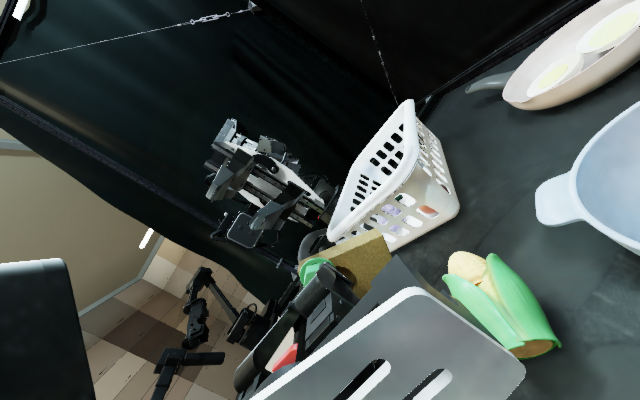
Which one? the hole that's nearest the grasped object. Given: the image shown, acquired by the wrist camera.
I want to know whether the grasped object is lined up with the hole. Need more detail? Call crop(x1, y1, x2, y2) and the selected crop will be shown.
crop(270, 180, 400, 310)
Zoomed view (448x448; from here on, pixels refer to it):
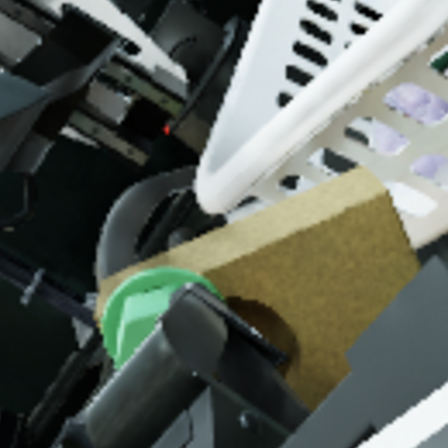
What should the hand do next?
Swing the grasped object's back end 4° to the near side, pivoting on its leading end. Shift the grasped object 16 mm right and 16 mm to the far side. Then guide it straight in.
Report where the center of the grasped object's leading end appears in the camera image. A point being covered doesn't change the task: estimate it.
(167, 323)
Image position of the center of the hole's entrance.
(231, 362)
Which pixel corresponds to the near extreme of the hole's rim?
(224, 297)
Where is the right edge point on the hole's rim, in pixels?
(300, 354)
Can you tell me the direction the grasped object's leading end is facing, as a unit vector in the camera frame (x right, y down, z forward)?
[0.00, -0.24, 0.97]
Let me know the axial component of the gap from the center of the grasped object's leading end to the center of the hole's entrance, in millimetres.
5 mm
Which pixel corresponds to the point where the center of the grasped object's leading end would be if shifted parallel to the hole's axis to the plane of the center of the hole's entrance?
(166, 315)
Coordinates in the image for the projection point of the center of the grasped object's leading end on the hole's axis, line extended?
(232, 372)
